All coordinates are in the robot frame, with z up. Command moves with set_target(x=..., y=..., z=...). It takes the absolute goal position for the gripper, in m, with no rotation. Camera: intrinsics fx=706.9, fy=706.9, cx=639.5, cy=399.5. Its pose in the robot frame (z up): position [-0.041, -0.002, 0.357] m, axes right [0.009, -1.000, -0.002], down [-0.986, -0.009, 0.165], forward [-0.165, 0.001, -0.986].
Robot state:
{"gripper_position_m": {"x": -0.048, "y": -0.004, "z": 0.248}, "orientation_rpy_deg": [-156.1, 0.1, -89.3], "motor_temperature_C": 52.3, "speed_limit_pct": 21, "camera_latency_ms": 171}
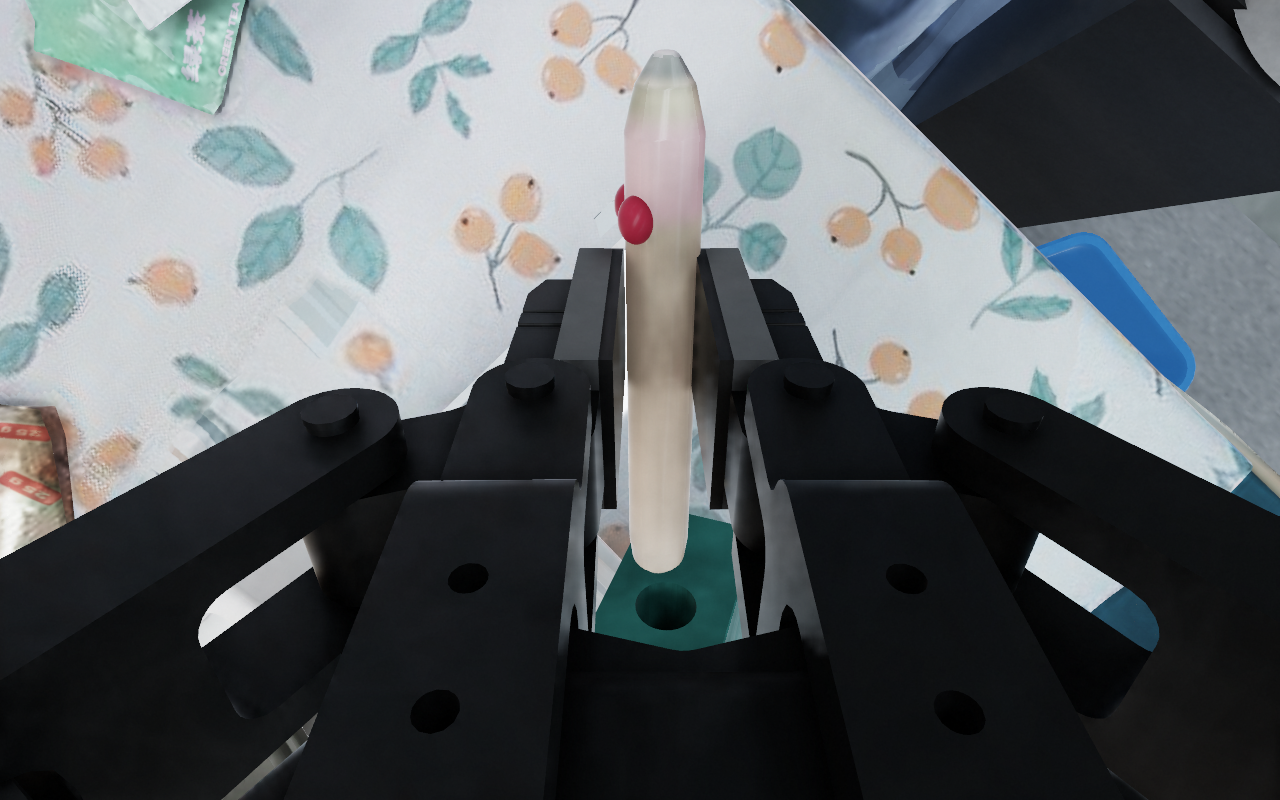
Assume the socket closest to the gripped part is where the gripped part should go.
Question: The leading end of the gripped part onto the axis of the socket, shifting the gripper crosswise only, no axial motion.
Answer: set_target(x=-0.049, y=-0.006, z=0.249)
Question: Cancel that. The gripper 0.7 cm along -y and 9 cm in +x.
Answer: set_target(x=0.042, y=-0.011, z=0.248)
